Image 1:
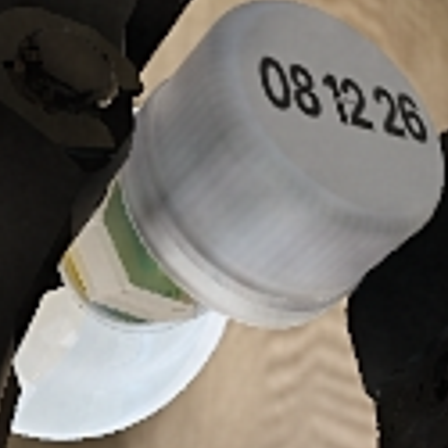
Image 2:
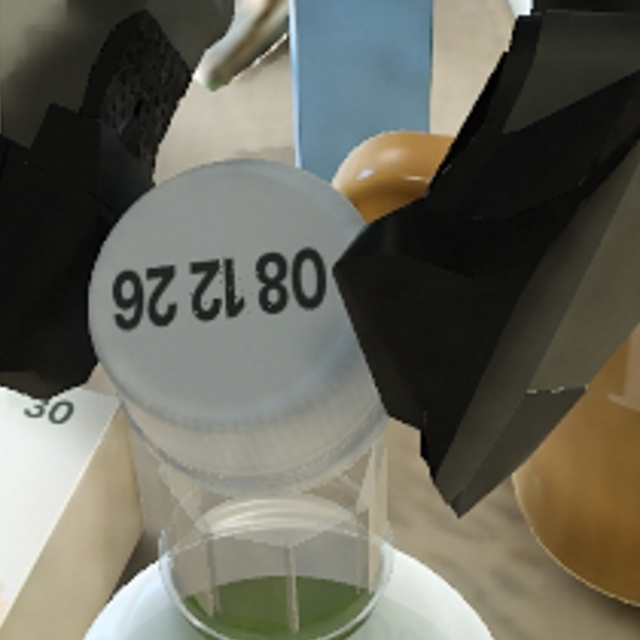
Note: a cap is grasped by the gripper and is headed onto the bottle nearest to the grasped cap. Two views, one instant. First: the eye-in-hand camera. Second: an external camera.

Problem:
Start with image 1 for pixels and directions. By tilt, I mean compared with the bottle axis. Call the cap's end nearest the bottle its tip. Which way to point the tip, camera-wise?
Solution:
Away from the camera.
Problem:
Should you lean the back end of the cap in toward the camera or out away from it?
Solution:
toward
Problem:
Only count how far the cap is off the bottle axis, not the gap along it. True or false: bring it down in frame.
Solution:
False
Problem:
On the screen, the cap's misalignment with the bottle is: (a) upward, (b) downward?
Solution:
(b) downward
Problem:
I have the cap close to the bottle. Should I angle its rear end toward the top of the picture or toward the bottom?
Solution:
Bottom
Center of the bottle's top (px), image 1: (189, 213)
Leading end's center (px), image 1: (237, 200)
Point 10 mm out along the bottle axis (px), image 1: (218, 202)
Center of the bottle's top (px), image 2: (271, 456)
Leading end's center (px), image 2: (262, 362)
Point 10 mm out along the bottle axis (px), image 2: (267, 399)
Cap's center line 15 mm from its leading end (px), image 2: (239, 310)
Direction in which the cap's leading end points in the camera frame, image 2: [0.25, 0.36, 0.90]
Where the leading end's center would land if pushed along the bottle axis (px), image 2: (269, 452)
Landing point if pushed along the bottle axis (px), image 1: (190, 218)
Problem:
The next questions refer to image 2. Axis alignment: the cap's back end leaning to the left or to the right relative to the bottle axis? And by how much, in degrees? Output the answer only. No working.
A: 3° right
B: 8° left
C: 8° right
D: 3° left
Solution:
B
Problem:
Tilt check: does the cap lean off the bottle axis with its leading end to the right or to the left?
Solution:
Right
